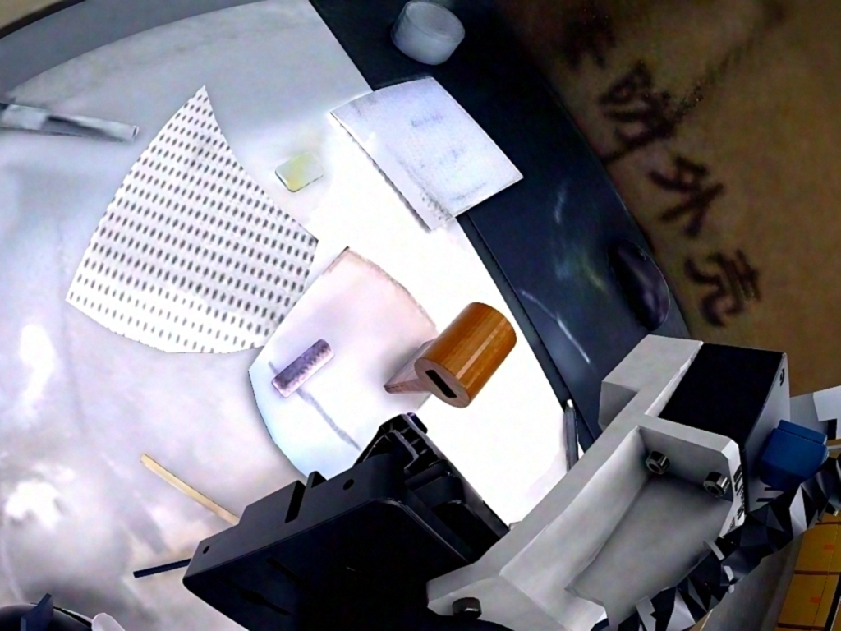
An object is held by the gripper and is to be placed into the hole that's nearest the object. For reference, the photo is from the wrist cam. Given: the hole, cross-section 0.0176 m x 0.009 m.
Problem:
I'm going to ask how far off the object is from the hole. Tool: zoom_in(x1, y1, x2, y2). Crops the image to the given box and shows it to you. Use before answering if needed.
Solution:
zoom_in(400, 340, 510, 450)
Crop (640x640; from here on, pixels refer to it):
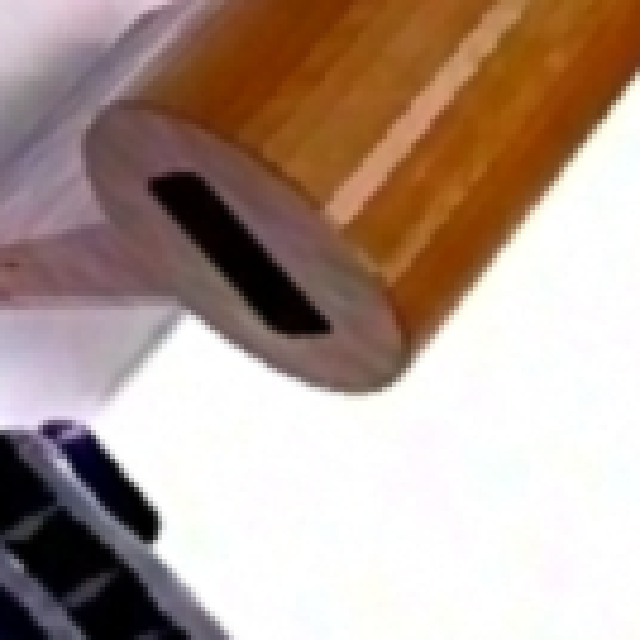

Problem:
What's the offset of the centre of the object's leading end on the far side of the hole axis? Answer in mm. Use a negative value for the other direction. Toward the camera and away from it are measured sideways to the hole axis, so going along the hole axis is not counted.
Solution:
2.8

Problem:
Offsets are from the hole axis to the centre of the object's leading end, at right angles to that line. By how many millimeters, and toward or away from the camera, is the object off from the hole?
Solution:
2.8 mm away from the camera.

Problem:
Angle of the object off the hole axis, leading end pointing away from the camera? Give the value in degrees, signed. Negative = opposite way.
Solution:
-0.3

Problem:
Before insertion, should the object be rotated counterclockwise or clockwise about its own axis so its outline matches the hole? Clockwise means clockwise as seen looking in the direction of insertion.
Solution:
Counterclockwise
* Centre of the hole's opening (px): [238, 256]
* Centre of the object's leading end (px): [113, 466]
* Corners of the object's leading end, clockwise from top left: [52, 407], [80, 412], [174, 525], [145, 517]
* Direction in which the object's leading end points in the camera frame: [0.62, -0.62, 0.47]
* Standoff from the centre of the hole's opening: 18.7 mm
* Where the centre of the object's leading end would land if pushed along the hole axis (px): [261, 294]
